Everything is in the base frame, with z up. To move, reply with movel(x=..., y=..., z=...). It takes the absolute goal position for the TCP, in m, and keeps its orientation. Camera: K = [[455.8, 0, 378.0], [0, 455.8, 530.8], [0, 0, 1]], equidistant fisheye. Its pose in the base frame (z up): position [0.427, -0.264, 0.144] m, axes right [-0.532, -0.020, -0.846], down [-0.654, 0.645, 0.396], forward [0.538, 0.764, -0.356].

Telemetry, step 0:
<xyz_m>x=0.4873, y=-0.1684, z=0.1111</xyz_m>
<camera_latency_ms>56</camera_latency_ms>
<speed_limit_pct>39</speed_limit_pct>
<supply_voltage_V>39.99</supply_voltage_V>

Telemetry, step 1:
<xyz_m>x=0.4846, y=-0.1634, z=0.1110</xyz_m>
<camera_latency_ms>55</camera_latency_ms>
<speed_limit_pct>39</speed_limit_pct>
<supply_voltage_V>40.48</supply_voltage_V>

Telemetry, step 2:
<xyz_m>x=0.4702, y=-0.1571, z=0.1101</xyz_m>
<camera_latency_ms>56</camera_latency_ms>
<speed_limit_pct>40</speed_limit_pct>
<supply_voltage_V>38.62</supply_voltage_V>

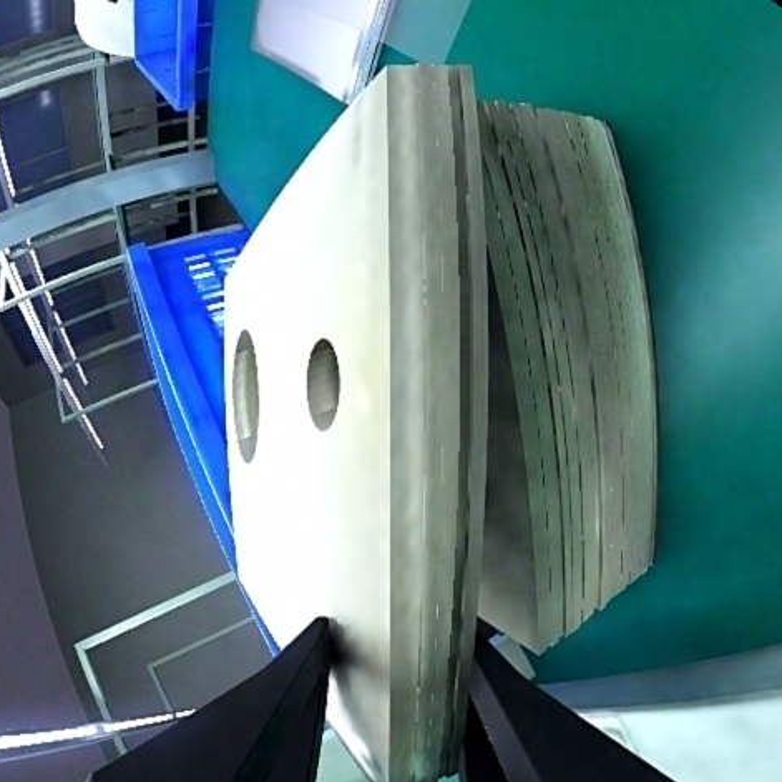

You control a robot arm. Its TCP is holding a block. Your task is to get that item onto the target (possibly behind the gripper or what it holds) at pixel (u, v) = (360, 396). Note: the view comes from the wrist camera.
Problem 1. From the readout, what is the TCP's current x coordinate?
0.4702 m
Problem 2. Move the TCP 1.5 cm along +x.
movel(x=0.4852, y=-0.1571, z=0.1101)
